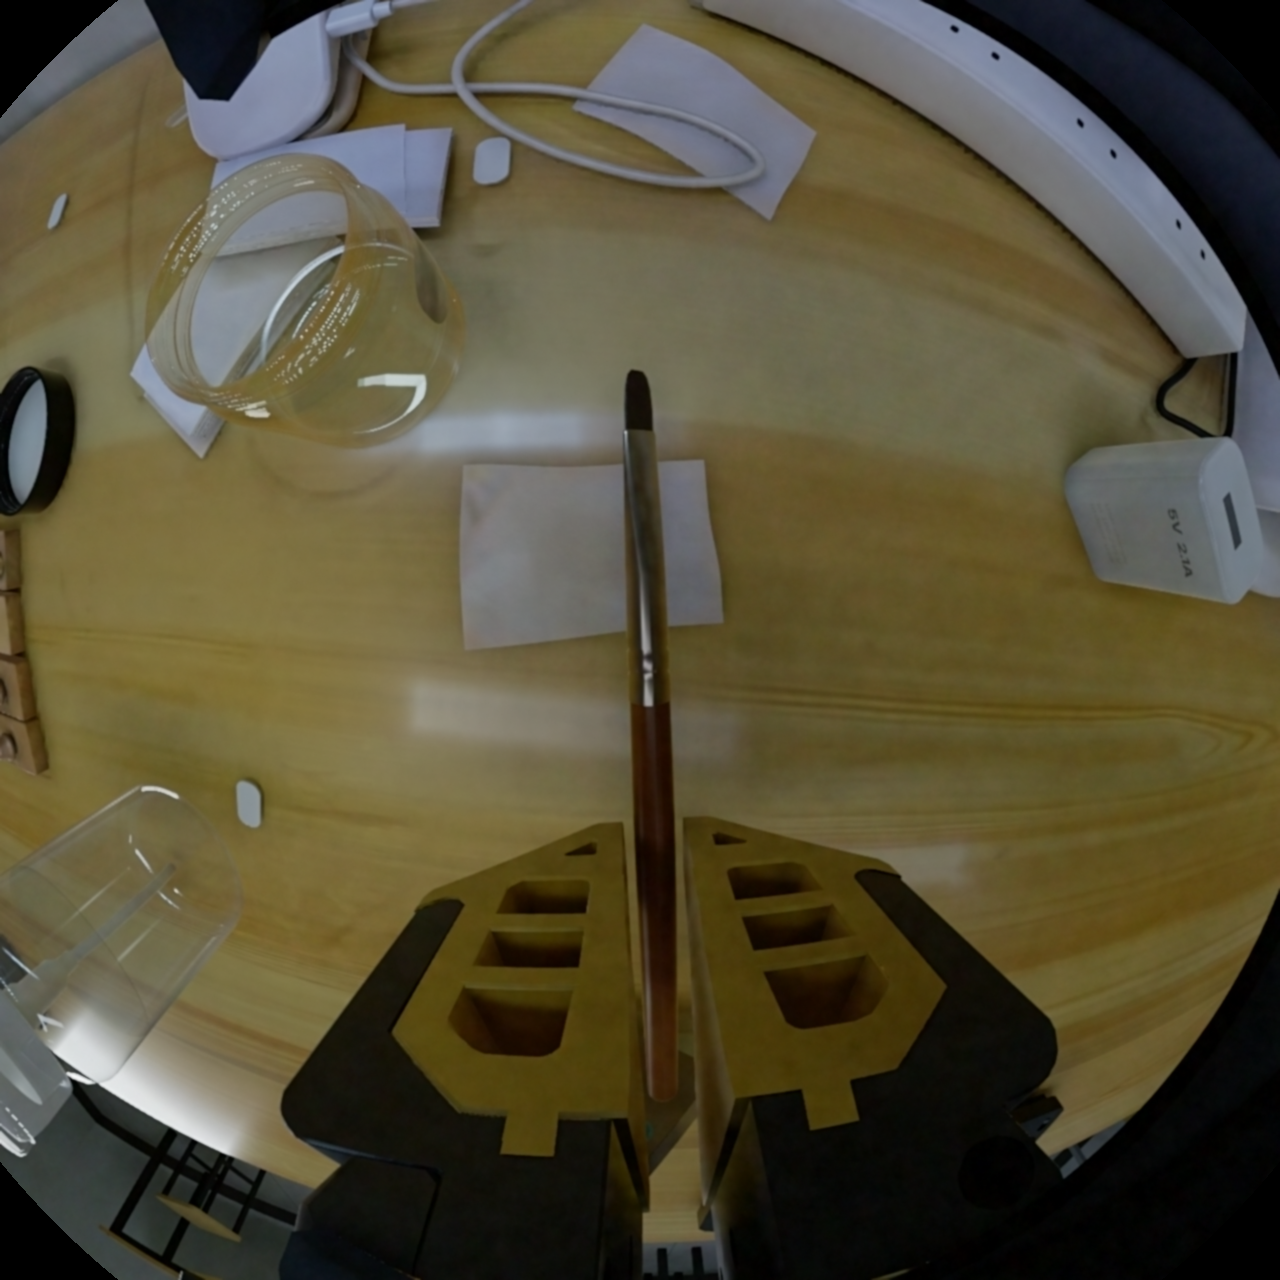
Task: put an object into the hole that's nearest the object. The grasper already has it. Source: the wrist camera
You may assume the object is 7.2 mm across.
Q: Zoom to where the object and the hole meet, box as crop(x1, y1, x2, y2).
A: crop(590, 1000, 750, 1160)
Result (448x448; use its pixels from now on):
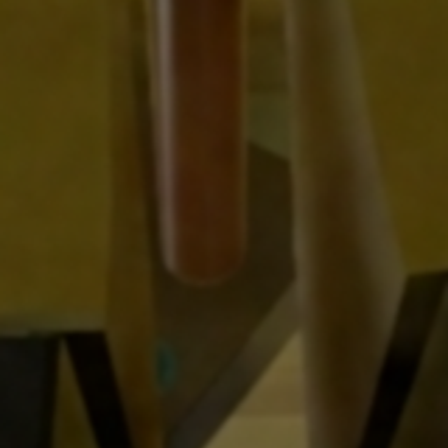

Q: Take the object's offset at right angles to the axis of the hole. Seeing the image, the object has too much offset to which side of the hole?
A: The right

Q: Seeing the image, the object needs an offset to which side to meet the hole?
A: The left

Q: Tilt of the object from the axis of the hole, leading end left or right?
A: right

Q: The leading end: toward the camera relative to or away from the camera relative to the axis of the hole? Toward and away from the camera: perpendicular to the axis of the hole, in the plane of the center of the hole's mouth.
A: away

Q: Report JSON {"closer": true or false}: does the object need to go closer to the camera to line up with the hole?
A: {"closer": true}

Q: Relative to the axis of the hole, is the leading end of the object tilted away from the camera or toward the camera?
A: away

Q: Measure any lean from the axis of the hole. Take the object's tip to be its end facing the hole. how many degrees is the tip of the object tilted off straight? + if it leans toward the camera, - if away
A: -5.0°
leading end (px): (203, 261)
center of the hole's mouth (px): (126, 366)
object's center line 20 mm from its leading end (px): (200, 148)
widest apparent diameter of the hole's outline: 88 px
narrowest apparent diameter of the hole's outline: 67 px
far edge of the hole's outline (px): (135, 333)
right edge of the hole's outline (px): (168, 375)
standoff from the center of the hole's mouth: 0.0188 m
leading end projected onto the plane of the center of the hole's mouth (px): (176, 356)
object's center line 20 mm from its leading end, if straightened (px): (238, 138)
